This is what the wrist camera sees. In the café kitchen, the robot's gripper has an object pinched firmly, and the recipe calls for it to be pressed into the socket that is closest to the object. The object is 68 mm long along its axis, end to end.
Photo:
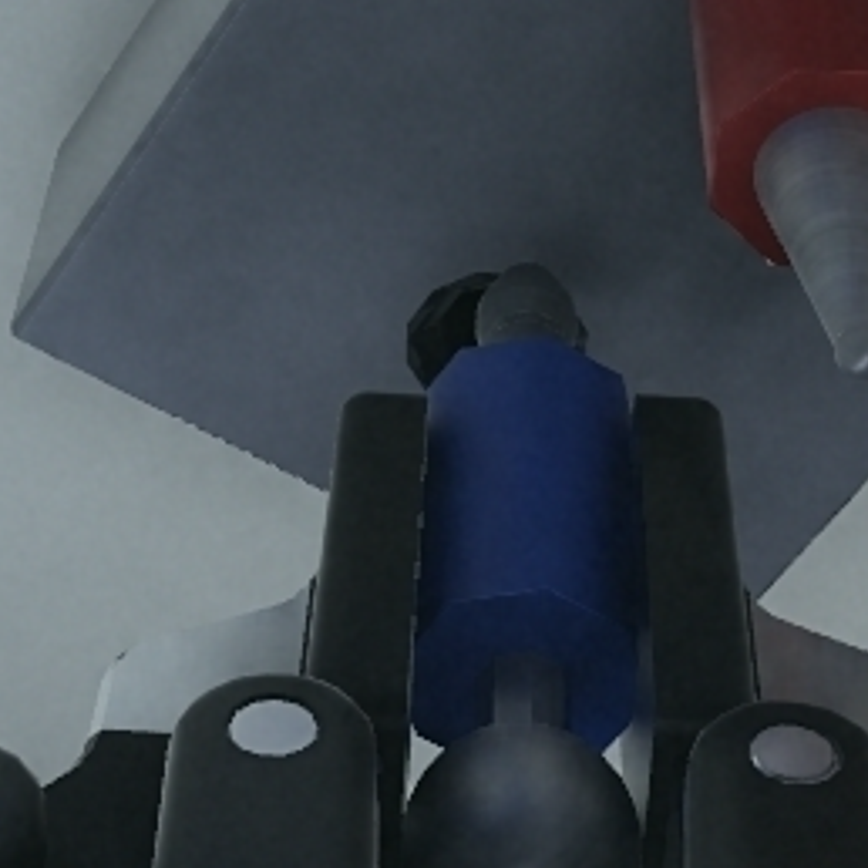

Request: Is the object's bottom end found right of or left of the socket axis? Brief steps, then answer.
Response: Leading end at [527, 286], socket at [496, 346]
Gap along the axis ≈ 3.2 mm
Pushed straight in, it lands at [527, 263]
Its miss has a component of 30.2 px right
Scale that way ≈ 12.11 px/mm
Offset = 30.2 / 12.11 = 2.5 mm
So: right
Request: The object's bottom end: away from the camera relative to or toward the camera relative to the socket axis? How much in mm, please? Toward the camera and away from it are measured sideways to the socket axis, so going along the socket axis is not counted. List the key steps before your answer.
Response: Leading end at [527, 286], socket at [496, 346]
Gap along the axis ≈ 3.2 mm
Pushed straight in, it lands at [527, 263]
Its miss has a component of 83.5 px toward the camera
Scale that way ≈ 9.84 px/mm
Offset = 83.5 / 9.84 = 8.5 mm
So: 8.5 mm toward
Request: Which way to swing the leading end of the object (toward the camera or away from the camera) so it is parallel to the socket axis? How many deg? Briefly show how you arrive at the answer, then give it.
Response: Leading end at [527, 286]
50 mm back along its center line: [522, 729]
If it were straight, that would be at [528, 732]
The difference has a component of 3.2 px toward the camera
At about 11.24 px/mm, that's 3.2 / 11.24 = 0.3 mm
Its tail end leans asin(0.3 / 50) = 0° that way
So: 0°
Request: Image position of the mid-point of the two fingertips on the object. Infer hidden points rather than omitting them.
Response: [524, 500]
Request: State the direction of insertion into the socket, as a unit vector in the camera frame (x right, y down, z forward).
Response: [0.03, -0.52, 0.85]
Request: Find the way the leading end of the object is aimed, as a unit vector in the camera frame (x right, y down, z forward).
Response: [0.03, -0.52, 0.86]
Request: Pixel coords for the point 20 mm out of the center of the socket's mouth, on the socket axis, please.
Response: [494, 502]
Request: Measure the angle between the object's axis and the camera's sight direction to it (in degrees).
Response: 35
